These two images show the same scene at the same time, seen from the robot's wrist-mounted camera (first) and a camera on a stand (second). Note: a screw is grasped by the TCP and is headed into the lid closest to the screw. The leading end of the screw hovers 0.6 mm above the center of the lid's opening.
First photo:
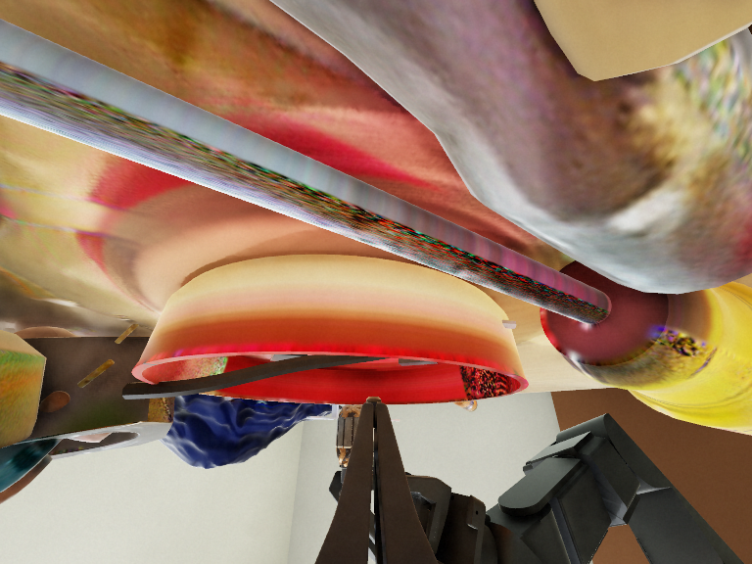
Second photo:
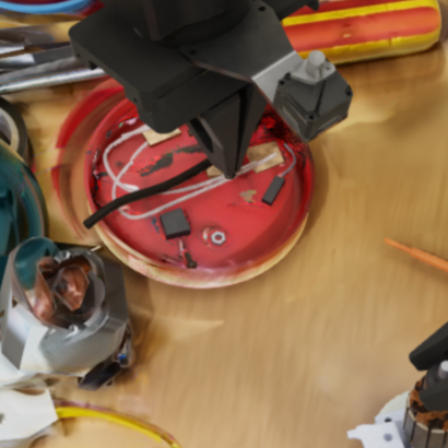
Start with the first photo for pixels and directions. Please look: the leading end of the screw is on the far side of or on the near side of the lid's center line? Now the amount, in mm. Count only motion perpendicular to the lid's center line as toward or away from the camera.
far side, 10 mm

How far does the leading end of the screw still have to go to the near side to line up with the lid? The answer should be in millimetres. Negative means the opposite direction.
10

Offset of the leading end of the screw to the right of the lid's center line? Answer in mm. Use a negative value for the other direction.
11

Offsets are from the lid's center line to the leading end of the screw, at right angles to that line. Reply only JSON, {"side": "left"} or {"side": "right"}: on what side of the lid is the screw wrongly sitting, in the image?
{"side": "right"}
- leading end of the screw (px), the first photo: (373, 396)
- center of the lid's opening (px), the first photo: (342, 391)
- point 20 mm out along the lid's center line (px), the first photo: (338, 461)
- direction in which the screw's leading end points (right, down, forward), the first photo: [0.02, -0.86, 0.52]
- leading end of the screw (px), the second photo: (229, 176)
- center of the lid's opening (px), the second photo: (199, 174)
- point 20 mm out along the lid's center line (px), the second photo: (200, 151)
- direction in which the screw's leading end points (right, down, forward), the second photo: [0.03, 0.55, 0.83]
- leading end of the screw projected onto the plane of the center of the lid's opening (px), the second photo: (229, 176)
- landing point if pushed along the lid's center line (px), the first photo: (373, 395)
